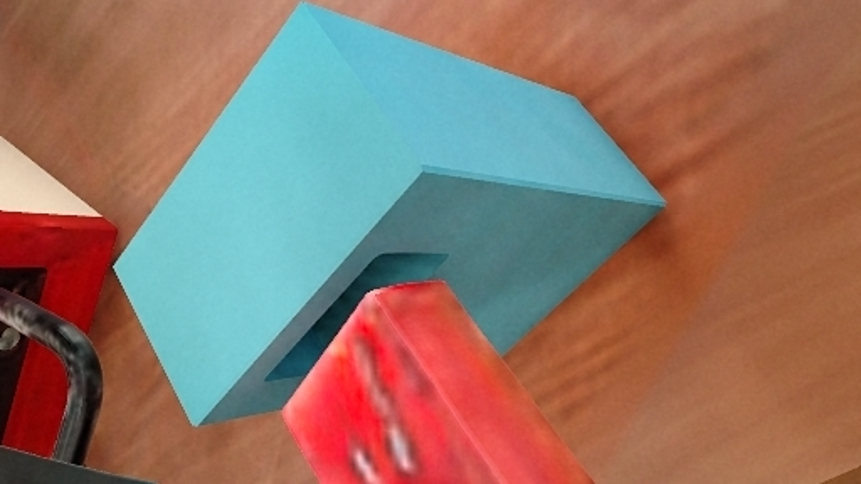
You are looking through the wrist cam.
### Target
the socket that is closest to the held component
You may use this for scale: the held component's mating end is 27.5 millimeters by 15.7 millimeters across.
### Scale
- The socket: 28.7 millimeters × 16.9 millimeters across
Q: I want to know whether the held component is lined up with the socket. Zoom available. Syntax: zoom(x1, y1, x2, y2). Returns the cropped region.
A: zoom(180, 74, 590, 484)
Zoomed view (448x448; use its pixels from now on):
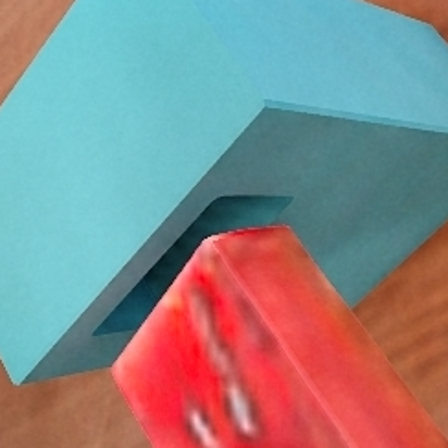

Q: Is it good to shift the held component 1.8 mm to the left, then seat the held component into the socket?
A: Not yet. That move goes the wrong way. Tilt the held component's rear end 2° further from the camera, pivoting on its leading end. Roll it 7° clockwise, as seen from its rear end. Move the held component 1.8 mm to the right. Then push it straight in.
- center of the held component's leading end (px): (195, 295)
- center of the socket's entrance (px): (193, 266)
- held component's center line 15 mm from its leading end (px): (257, 388)
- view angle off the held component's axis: 67°

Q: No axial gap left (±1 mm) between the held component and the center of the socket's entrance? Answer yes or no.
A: no
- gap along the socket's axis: 3.8 mm
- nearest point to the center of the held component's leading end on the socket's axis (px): (207, 288)
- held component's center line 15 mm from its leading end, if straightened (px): (255, 391)
